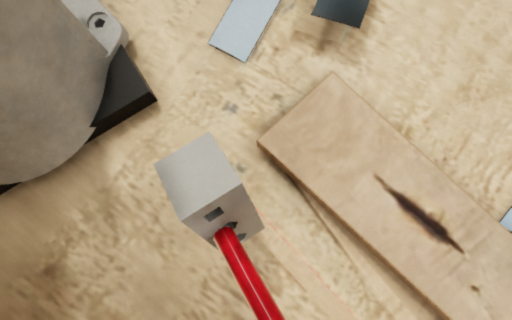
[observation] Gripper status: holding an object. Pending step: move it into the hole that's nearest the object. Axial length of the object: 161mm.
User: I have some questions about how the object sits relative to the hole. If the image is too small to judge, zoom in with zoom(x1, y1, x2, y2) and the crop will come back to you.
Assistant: zoom(170, 190, 290, 310)
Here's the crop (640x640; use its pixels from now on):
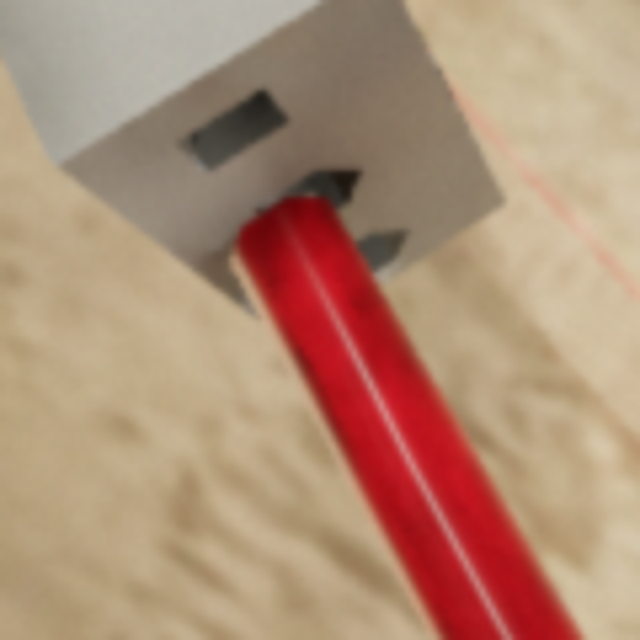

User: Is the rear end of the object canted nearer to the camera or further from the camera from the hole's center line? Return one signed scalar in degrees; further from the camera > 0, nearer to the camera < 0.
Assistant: +1

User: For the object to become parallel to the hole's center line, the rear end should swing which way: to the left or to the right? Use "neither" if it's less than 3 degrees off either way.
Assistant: neither

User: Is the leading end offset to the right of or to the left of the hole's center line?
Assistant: left

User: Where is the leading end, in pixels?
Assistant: (274, 220)

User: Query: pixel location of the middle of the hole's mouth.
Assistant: (303, 206)

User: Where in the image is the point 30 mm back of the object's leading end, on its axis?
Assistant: (454, 546)

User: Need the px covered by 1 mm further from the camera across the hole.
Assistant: 4.3

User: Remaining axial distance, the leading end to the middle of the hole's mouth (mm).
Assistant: 0.4 mm

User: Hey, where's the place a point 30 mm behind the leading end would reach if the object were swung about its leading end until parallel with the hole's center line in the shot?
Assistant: (451, 548)

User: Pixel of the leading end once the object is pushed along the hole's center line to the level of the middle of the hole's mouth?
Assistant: (272, 216)
